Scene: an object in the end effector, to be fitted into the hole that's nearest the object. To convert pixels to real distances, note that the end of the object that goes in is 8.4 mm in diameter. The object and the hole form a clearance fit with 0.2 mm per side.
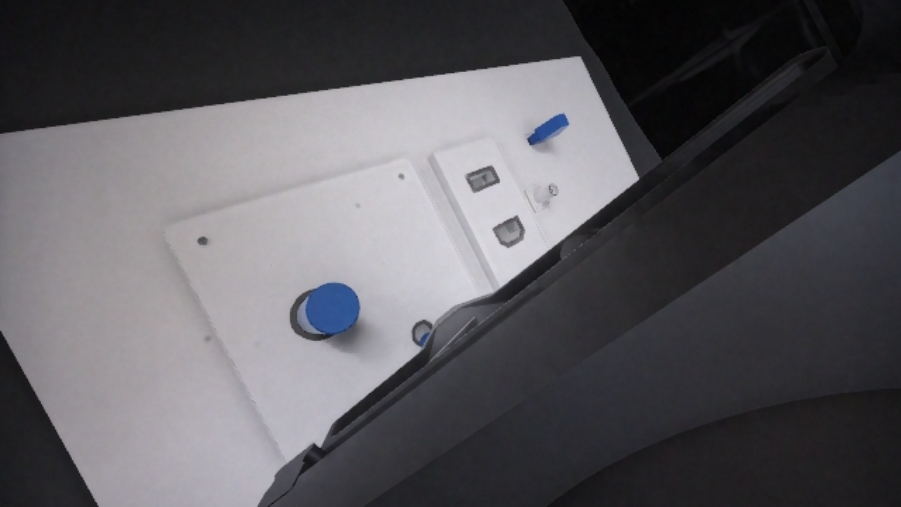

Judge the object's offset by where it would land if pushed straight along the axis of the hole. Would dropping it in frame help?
No

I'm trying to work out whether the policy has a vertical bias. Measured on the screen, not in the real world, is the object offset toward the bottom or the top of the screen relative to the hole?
Bottom
